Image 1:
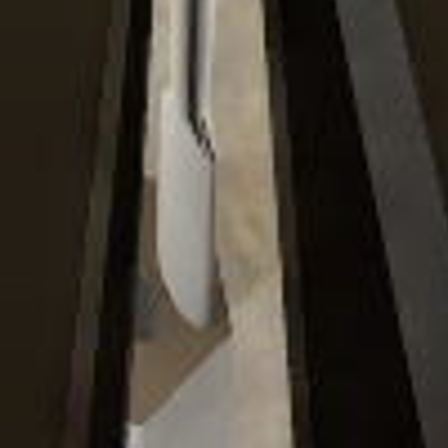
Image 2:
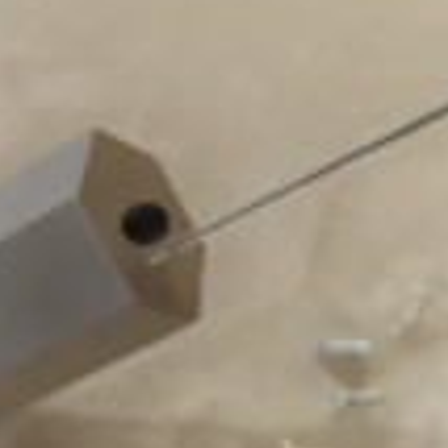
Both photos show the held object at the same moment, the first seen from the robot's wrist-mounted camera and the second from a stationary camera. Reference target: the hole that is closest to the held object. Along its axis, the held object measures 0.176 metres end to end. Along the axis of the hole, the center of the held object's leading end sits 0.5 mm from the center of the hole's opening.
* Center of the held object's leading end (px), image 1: (182, 309)
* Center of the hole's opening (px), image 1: (119, 286)
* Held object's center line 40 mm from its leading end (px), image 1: (191, 42)
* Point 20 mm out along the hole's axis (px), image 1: (115, 161)
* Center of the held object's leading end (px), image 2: (144, 262)
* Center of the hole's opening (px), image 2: (146, 223)
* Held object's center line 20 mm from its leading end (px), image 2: (354, 154)
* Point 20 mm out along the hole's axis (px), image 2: (346, 117)
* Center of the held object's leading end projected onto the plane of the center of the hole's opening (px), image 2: (140, 264)
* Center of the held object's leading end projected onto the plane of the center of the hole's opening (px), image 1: (182, 312)
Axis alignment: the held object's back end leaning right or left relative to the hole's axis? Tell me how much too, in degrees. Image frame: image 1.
Right, 1°
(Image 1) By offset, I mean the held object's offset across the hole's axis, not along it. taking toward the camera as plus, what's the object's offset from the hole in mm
+1.8 mm
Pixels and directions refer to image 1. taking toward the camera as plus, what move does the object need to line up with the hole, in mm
-1.8 mm
